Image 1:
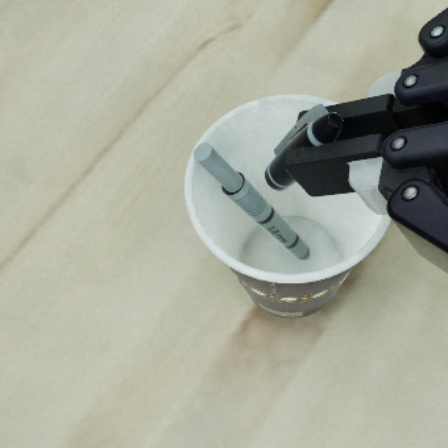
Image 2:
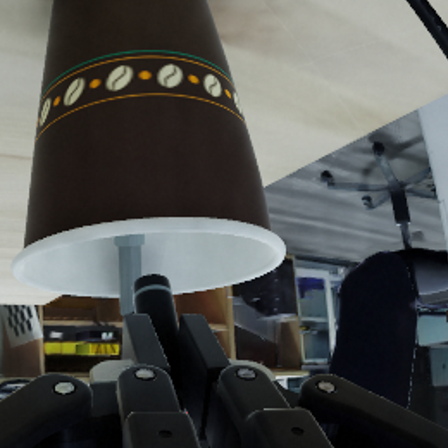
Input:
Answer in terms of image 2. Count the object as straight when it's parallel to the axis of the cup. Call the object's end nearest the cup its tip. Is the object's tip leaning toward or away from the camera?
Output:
It's leaning away from the camera.

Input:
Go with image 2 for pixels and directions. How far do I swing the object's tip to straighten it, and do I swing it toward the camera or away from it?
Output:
24°, toward the camera

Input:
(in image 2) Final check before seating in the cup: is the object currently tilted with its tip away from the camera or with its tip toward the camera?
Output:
It is tilted with its tip 24° away from the camera.

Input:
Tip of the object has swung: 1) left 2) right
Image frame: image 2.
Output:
1

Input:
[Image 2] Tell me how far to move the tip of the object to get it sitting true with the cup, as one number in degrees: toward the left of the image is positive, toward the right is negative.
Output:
-4°

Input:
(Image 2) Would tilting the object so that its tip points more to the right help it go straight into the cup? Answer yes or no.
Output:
yes

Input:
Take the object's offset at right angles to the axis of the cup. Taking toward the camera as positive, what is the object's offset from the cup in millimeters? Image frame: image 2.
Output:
-4 mm

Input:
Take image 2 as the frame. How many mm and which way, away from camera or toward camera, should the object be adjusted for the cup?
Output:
4 mm toward the camera.
